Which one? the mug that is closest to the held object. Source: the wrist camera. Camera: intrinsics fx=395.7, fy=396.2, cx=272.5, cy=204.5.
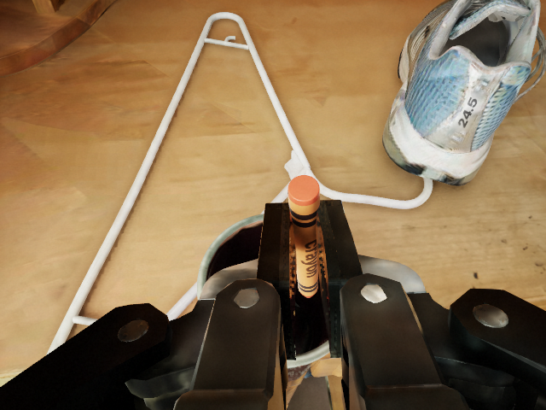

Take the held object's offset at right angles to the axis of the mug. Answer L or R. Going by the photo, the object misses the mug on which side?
R
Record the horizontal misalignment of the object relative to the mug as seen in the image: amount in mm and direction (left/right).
13.9 mm right
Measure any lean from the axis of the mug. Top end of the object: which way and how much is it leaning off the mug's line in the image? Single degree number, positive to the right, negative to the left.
-7.2°
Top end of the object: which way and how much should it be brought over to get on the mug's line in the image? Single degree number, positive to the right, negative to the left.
7.2°
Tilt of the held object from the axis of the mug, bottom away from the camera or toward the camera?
Away
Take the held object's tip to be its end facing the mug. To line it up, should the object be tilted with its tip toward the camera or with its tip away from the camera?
Tilt it 7.7° with its tip toward the camera.
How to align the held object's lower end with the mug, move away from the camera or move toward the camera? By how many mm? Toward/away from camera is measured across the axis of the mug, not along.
Away, 3.4 mm
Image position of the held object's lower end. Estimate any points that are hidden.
[308, 294]
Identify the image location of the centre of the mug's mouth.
[280, 279]
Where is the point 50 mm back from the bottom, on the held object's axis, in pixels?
[306, 250]
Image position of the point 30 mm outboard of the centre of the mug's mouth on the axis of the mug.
[286, 247]
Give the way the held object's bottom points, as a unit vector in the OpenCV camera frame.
[0.09, 0.49, 0.87]
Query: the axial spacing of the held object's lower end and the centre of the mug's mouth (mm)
1.0 mm
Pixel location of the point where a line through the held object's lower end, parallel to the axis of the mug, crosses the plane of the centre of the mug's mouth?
[308, 295]
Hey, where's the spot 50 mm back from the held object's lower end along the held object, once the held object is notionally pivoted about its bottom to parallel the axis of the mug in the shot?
[329, 237]
